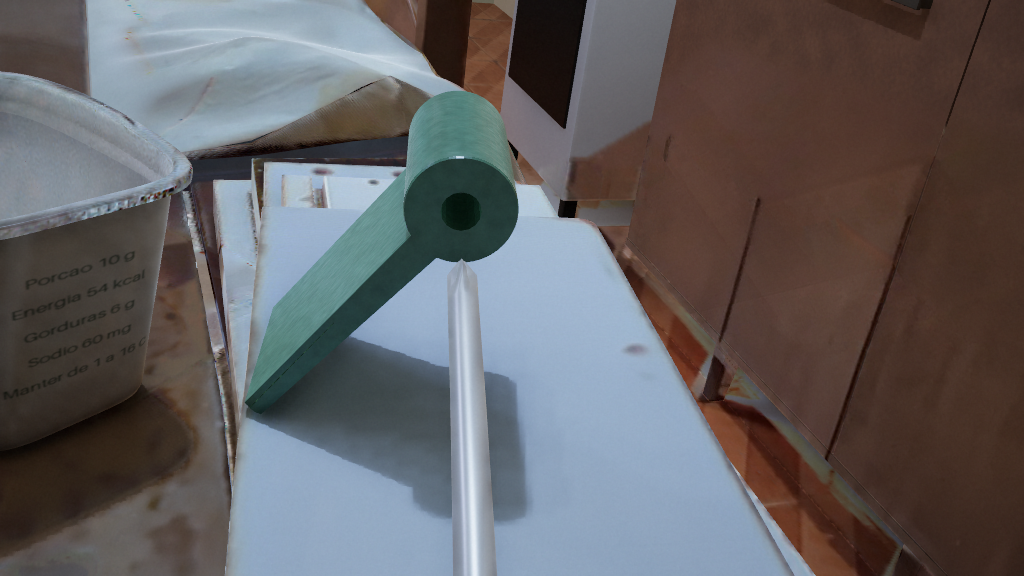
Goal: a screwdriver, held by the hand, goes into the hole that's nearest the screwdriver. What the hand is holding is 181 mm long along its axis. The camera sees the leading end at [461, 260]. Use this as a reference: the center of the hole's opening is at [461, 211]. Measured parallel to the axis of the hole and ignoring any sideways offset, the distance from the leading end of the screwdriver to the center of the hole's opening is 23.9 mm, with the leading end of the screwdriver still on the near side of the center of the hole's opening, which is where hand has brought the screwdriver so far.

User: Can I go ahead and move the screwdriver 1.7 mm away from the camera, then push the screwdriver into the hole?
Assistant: No. Tilt the screwdriver's tail end 5.5° towards the camera, pivoting on its leading end. Then make that move, and slide it straight in.
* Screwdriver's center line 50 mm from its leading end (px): [469, 473]
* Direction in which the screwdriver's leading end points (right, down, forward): [-0.06, -0.55, 0.83]
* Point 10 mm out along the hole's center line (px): [462, 234]
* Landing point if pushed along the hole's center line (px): [459, 203]
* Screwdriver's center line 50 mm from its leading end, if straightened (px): [469, 443]
